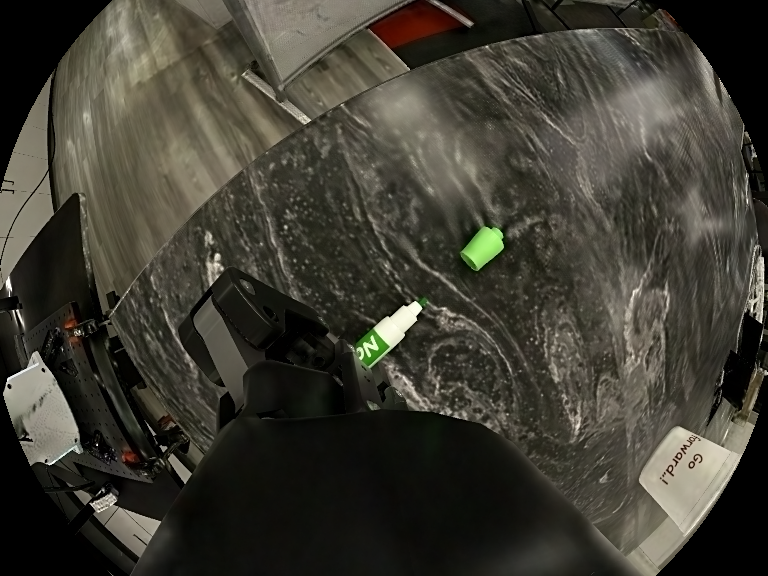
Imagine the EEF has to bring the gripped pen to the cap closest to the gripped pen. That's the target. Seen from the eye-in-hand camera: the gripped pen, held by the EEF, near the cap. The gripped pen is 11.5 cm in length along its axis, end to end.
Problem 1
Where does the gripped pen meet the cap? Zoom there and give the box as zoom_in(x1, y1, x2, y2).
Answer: zoom_in(380, 230, 500, 350)
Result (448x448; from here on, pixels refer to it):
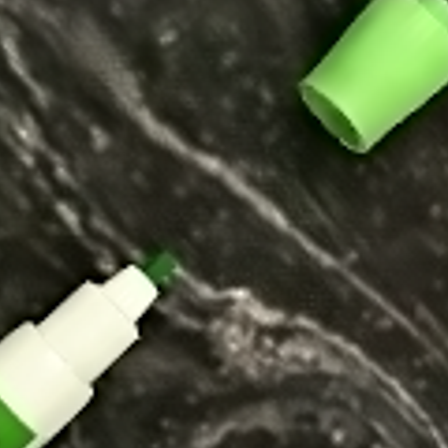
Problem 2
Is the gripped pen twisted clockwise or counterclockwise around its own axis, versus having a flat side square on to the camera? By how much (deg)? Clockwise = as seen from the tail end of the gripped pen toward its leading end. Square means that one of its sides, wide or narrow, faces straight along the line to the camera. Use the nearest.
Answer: Can't tell exactly from this view: probably between 35° clockwise and 4° counterclockwise. I'd look again from closer, or from another side.
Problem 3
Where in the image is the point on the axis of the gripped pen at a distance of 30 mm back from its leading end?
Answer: (30, 387)
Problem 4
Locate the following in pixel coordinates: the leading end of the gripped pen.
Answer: (169, 258)
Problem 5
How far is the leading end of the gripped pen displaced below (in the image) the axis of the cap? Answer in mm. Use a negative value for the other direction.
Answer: -1.8
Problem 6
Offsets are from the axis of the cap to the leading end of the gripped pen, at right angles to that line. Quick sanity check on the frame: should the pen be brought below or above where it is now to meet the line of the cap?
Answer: Below
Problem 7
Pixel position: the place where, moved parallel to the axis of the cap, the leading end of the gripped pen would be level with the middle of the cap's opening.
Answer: (326, 108)
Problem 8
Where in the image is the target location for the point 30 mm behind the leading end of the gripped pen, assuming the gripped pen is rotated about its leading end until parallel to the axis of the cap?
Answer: (31, 385)
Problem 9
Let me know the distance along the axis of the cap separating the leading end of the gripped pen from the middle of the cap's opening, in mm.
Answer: 35.5 mm
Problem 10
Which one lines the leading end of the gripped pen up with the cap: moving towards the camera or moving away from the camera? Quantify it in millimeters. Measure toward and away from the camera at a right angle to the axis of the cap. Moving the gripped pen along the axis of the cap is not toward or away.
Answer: Unclear from this view: probably between 2.0 mm towards and 9.0 mm away. I'd look again from closer, or from another side.
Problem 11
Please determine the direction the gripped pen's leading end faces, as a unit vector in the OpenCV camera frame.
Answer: [0.73, -0.68, 0.04]
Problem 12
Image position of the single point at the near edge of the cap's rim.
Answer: (338, 112)
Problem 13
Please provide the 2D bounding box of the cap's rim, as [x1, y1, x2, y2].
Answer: [304, 90, 359, 147]
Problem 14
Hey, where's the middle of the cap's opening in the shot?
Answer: (331, 118)
